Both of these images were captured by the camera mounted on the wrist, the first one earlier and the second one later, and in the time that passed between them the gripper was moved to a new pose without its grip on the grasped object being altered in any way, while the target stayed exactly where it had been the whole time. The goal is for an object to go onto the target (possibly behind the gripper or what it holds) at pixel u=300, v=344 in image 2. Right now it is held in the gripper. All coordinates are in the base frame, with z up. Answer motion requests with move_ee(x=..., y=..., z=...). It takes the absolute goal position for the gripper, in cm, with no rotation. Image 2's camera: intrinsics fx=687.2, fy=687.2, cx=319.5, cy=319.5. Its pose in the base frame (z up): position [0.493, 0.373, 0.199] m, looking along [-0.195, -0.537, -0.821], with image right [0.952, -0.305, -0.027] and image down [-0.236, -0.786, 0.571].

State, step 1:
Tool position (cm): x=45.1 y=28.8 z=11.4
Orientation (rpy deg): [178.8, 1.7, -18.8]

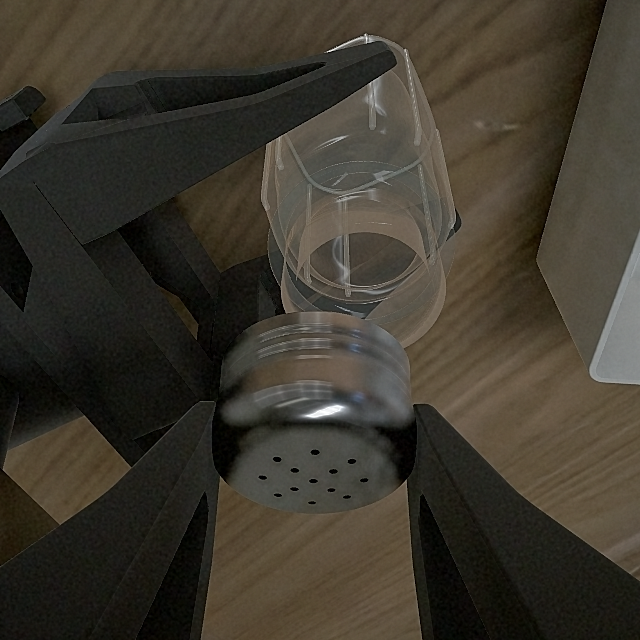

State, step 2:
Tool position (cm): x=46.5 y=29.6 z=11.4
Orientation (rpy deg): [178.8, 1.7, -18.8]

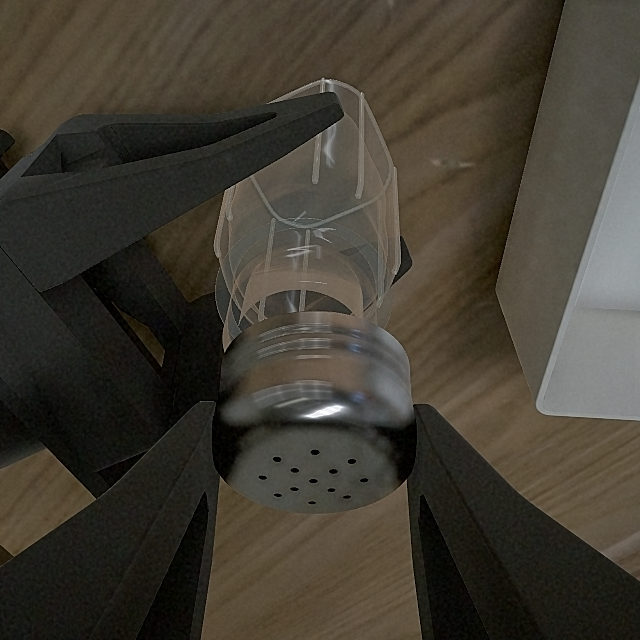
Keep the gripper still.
move_ee(x=46.5, y=29.6, z=11.4)
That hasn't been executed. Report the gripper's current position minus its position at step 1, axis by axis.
x=1.4 y=0.8 z=0.0
